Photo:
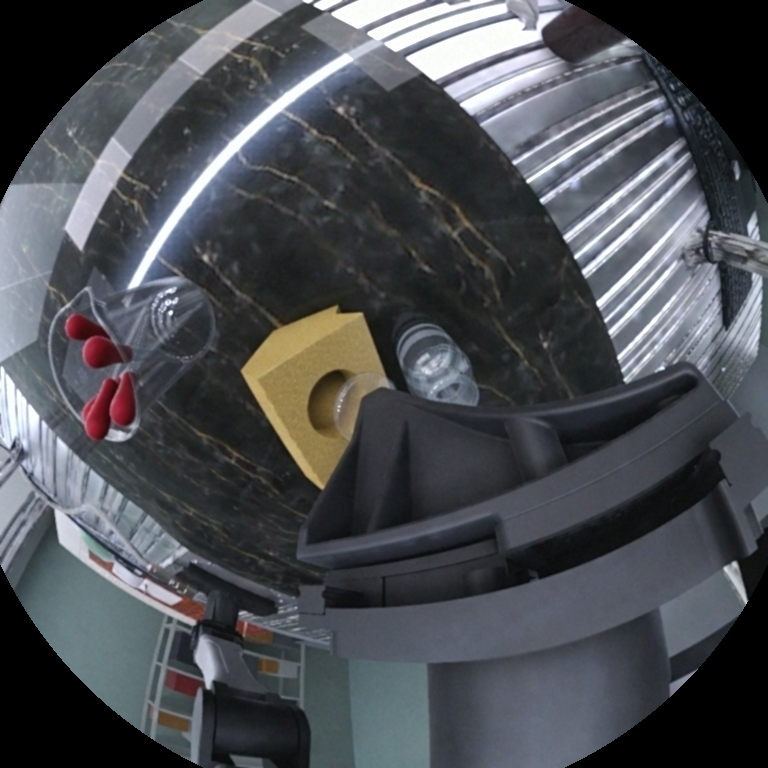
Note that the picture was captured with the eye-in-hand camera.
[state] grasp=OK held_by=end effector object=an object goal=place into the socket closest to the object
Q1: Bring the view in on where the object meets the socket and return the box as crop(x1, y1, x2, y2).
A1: crop(270, 350, 400, 480)
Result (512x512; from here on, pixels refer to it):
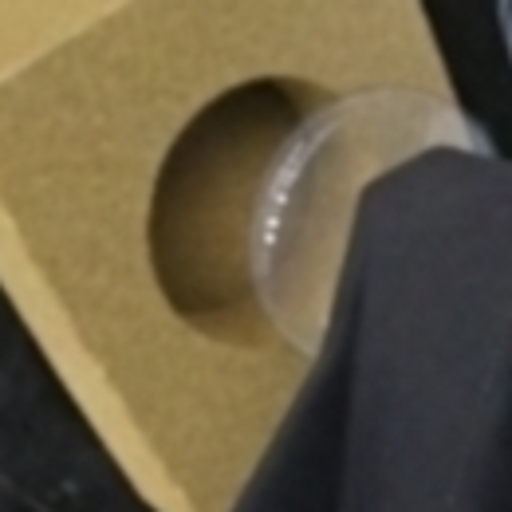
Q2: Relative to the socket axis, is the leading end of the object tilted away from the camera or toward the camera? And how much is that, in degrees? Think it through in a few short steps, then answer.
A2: If it were straight, the object would be seen about 41° from end-on
It's seen about 35° from end-on
Its back end leans 41 - 35 = 6° toward the camera, so its leading end points away from the camera
Final answer: away, 6°
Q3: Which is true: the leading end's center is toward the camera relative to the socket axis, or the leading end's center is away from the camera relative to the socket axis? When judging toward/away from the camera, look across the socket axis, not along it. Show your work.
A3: Leading end at (374, 229), socket at (271, 214)
Gap along the axis ≈ 19.9 mm
Pushed straight in, it lands at (288, 198)
Its miss has a component of 10.2 px away from the camera
Scale that way ≈ 5.65 px/mm
Offset = 10.2 / 5.65 = 1.8 mm
Final answer: away
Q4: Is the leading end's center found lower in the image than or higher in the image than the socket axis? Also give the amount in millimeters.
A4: higher, 2.9 mm
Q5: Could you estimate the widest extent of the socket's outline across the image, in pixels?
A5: 279 px
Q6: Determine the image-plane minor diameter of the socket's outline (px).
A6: 226 px
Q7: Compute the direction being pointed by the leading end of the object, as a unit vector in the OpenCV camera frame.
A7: [-0.59, -0.11, 0.80]
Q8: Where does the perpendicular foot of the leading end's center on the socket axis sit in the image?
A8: (356, 247)
